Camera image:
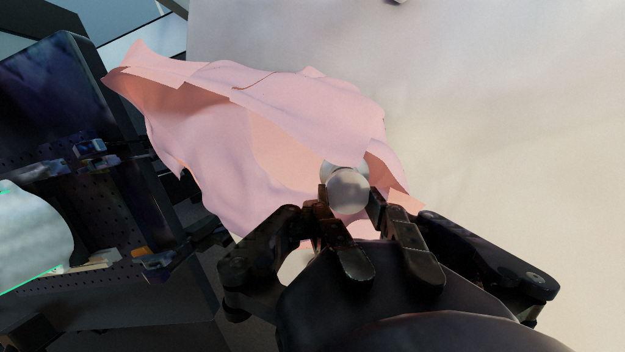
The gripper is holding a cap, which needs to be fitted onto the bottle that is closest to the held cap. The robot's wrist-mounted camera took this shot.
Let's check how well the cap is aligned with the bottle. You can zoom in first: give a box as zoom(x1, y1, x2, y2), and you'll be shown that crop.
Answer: zoom(290, 140, 390, 240)
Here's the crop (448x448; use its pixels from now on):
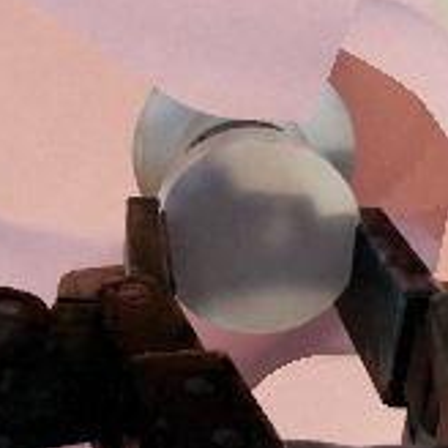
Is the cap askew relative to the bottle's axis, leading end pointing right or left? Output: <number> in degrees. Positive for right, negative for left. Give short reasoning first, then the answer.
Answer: Leading end at (250, 221)
10 mm back along its center line: (256, 236)
If it were straight, that would be at (252, 238)
The difference has a component of 4.3 px right
At about 5.29 px/mm, that's 4.3 / 5.29 = 0.8 mm
Its tail end leans asin(0.8 / 10) = 5° that way, so its leading end points left
Answer: -5
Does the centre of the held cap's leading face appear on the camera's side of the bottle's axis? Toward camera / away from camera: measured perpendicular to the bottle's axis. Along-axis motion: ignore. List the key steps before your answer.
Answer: Leading end at (250, 221), bottle at (244, 186)
Gap along the axis ≈ 15.6 mm
Pushed straight on, it lands at (247, 197)
Its miss has a component of 11.1 px away from the camera
Scale that way ≈ 4.32 px/mm
Offset = 11.1 / 4.32 = 2.6 mm
Answer: No
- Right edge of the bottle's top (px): (316, 178)
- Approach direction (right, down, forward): [0.13, -0.27, 0.96]
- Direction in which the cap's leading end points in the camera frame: [0.05, -0.22, 0.97]
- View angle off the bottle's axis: 17°
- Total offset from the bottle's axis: 2.6 mm
